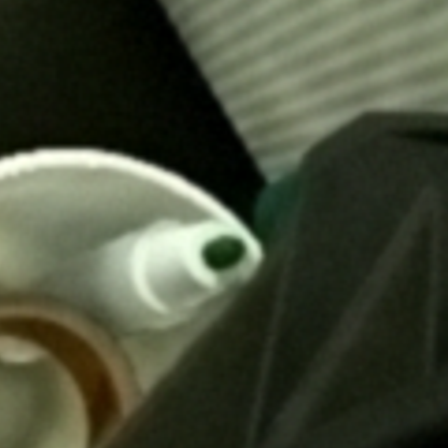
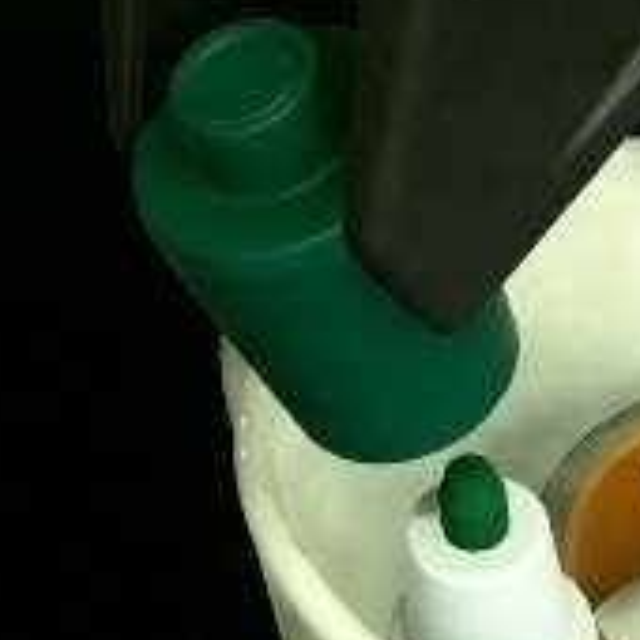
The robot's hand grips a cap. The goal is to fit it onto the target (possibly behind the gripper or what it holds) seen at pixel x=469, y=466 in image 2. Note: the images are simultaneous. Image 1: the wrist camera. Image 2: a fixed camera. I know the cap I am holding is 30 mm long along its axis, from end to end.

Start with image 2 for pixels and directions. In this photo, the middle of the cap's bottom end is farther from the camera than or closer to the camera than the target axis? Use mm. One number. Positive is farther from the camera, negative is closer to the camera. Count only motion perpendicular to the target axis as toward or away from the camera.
-0.5

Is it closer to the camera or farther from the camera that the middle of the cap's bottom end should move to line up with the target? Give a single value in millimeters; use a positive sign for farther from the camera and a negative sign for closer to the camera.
0.5

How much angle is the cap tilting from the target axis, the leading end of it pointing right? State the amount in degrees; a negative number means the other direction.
17

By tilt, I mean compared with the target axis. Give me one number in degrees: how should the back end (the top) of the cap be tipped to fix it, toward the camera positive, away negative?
-11°
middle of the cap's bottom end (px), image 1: (294, 235)
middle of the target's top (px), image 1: (237, 248)
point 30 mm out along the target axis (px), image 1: (342, 229)
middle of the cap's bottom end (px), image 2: (406, 367)
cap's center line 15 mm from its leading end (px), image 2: (329, 236)
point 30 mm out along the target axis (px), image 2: (462, 140)
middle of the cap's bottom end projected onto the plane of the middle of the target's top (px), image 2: (411, 472)
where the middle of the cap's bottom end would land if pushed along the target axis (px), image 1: (261, 241)

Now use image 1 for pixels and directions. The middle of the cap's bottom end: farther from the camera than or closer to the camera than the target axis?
farther

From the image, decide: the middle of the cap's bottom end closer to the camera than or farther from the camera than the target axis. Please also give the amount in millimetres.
4.3 mm farther
